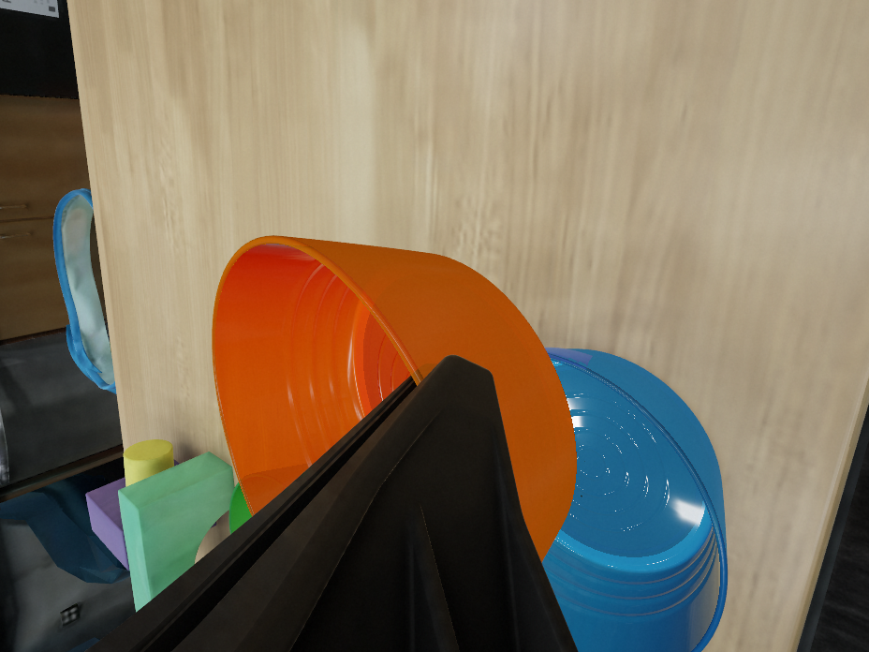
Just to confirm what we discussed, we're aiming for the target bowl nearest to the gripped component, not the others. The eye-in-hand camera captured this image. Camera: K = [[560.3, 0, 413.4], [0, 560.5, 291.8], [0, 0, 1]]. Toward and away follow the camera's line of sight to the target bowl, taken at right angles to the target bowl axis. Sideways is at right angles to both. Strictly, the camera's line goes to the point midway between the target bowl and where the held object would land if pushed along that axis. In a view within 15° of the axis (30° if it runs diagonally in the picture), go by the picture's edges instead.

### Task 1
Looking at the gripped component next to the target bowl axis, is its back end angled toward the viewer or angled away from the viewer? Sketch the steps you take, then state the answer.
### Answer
If it were straight, the gripped component would be seen about 45° from end-on
It's seen about 53° from end-on
Its back end leans 53 - 45 = 8° away from the viewer, so its leading end points toward the viewer
Final answer: away
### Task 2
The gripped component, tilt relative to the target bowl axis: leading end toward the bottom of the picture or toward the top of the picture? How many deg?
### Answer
4 deg down
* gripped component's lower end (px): x=445, y=404
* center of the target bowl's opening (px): x=537, y=512
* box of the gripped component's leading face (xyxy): [355, 252, 579, 554]
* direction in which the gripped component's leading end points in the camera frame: [0.75, -0.22, 0.62]
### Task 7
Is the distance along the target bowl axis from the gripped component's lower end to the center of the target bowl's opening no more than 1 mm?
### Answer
no
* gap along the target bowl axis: 31.7 mm
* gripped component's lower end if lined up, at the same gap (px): x=486, y=561
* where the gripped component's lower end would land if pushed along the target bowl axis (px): x=501, y=374
